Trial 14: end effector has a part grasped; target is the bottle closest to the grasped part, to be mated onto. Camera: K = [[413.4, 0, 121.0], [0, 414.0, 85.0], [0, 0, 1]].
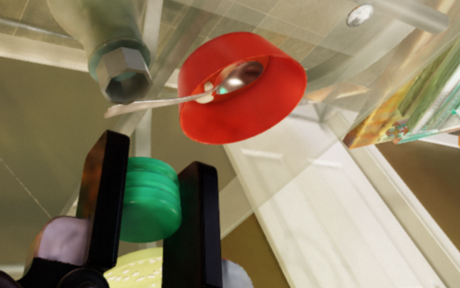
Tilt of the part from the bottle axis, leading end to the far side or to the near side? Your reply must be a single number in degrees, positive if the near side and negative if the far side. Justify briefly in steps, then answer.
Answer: Leading end at (138, 180)
10 mm back along its center line: (139, 208)
If it were straight, that would be at (146, 208)
The difference has a component of 1.5 px to the near side
At about 1.51 px/mm, that's 1.5 / 1.51 = 1.0 mm
Its rear end leans asin(1.0 / 10) = 6° that way, so its leading end points to the far side
So: -6

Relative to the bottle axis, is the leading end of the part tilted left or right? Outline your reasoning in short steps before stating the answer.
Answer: Leading end at (138, 180)
10 mm back along its center line: (139, 208)
If it were straight, that would be at (146, 208)
The difference has a component of 7.0 px left
At about 3.28 px/mm, that's 7.0 / 3.28 = 2.1 mm
Its rear end leans asin(2.1 / 10) = 12° that way, so its leading end points right
So: Right

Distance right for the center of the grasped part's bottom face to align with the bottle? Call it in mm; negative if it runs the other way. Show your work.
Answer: Leading end at (138, 180), bottle at (127, 87)
Gap along the axis ≈ 37.7 mm
Pushed straight on, it lands at (114, 95)
Its miss has a component of 14.3 px left
Scale that way ≈ 2.62 px/mm
Offset = 14.3 / 2.62 = 5.5 mm
So: +5.5

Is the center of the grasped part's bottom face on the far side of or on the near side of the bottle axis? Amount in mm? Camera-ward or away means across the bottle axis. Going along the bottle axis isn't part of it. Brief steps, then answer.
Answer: Leading end at (138, 180), bottle at (127, 87)
Gap along the axis ≈ 37.7 mm
Pushed straight on, it lands at (114, 95)
Its miss has a component of 4.1 px to the far side
Scale that way ≈ 1.75 px/mm
Offset = 4.1 / 1.75 = 2.3 mm
So: 2.3 mm to the far side

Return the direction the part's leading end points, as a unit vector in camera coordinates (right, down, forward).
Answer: [0.02, -0.68, 0.73]
